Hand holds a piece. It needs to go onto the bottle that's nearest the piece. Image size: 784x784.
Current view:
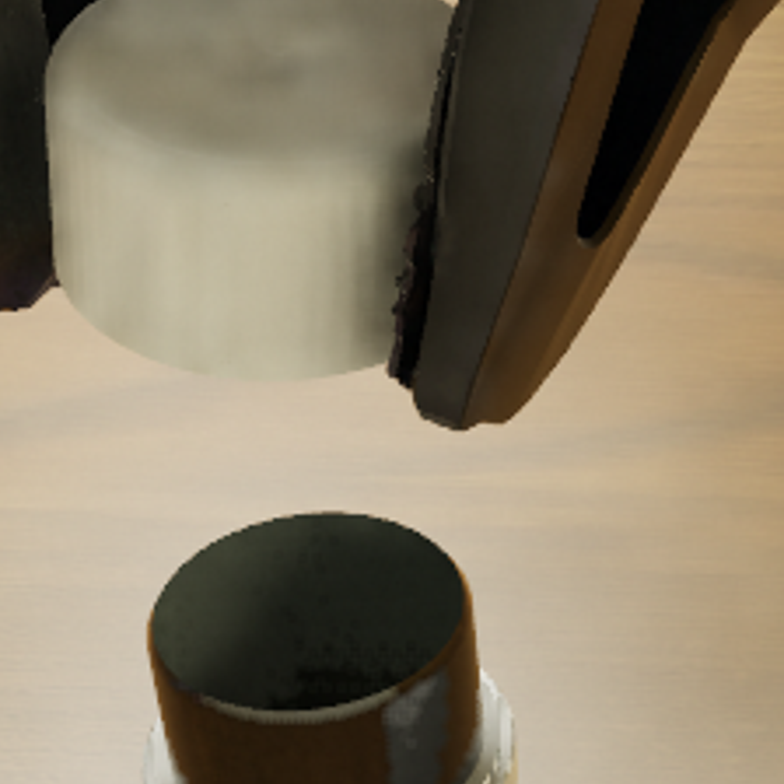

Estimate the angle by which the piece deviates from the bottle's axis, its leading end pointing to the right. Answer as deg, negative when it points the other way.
-6
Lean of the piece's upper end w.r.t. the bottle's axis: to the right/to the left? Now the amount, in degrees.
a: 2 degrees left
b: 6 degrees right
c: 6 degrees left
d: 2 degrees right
b
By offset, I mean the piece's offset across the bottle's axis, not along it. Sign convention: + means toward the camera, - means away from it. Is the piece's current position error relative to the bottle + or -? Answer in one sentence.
The error is -.
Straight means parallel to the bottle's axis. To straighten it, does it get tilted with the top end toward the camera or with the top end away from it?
Top away
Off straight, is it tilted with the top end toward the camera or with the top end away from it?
Top toward
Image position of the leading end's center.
(274, 250)
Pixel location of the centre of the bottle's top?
(307, 606)
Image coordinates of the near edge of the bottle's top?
(322, 715)
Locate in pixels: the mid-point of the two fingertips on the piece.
(219, 370)
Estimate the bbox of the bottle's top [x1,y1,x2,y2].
[142, 507, 473, 717]
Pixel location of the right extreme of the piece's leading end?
(489, 239)
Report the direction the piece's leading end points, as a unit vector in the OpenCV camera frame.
[-0.03, 0.77, 0.64]
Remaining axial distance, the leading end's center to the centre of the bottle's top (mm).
30.4 mm
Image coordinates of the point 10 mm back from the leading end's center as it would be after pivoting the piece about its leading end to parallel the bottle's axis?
(256, 122)
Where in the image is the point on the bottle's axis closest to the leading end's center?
(258, 265)
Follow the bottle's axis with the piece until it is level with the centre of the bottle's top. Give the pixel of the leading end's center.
(322, 589)
